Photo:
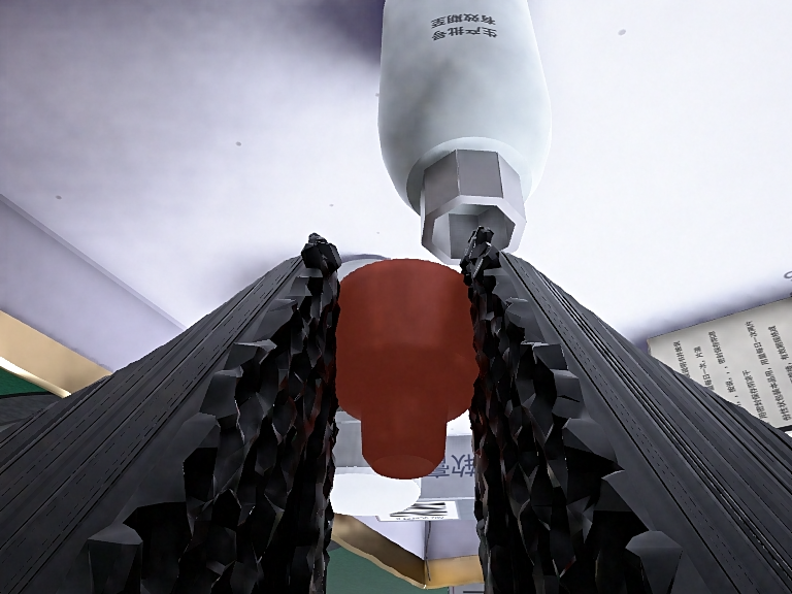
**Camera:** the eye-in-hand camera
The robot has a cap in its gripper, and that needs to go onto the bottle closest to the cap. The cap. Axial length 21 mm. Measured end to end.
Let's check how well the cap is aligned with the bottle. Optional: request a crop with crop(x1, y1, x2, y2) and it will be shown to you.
crop(250, 170, 620, 540)
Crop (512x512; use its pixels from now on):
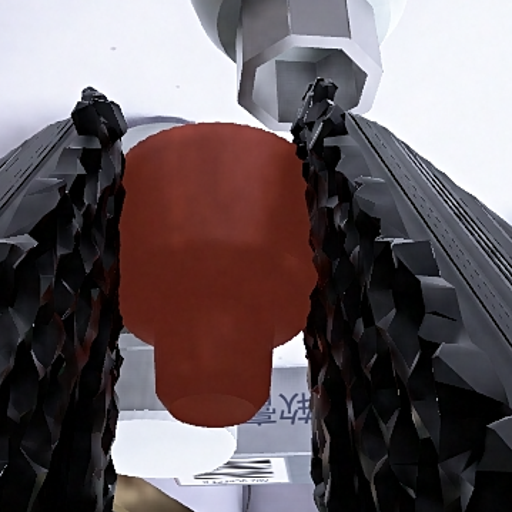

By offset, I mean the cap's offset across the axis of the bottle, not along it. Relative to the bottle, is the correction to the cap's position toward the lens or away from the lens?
Toward the lens

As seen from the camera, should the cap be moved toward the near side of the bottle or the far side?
near

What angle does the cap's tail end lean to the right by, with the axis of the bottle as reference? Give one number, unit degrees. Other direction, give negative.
0.2

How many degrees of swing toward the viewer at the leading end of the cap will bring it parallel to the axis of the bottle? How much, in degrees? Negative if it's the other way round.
-0.9

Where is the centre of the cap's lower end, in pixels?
(215, 189)

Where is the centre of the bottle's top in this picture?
(308, 87)

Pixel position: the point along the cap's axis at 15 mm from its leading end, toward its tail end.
(213, 339)

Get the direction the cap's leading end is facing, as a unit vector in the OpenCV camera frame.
[0.02, -0.79, 0.61]

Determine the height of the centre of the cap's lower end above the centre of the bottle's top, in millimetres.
11.4

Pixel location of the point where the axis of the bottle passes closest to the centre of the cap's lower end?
(314, 180)

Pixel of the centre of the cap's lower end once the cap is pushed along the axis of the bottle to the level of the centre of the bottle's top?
(217, 98)
